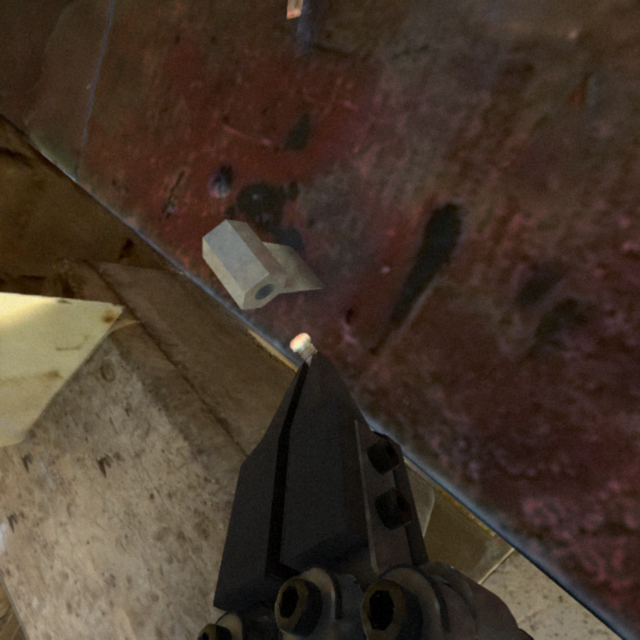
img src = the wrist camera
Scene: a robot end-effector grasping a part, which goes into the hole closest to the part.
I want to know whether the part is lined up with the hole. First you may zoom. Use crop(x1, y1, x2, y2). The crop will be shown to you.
crop(240, 260, 350, 370)
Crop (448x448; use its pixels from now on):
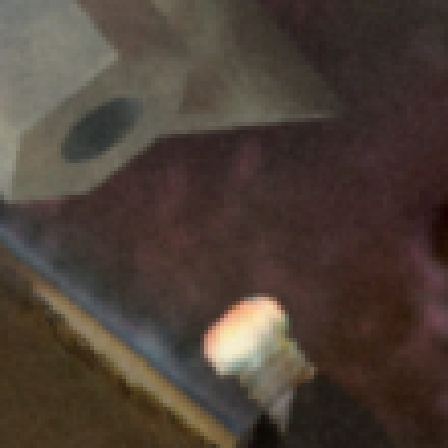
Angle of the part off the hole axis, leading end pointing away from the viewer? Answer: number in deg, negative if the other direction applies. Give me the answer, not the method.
-7
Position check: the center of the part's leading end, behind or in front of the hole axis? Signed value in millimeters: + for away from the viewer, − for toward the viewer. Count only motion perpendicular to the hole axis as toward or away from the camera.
2.8
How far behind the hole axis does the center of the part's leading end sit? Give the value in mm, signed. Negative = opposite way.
2.8
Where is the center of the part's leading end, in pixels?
x=229, y=315
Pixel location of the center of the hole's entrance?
x=102, y=130
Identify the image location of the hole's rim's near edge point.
x=89, y=113
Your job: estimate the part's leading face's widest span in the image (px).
87 px
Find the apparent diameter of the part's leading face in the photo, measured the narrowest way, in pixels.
15 px
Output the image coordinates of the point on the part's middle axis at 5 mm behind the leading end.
x=272, y=369
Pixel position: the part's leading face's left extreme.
x=195, y=342
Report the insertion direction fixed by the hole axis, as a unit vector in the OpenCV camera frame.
[-0.60, -0.75, 0.28]
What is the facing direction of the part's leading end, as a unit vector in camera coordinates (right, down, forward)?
[-0.62, -0.77, 0.17]
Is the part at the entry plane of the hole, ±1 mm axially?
no
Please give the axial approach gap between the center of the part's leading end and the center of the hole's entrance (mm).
16.5 mm
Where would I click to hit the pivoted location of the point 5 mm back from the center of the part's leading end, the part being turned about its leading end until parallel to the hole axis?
x=270, y=368
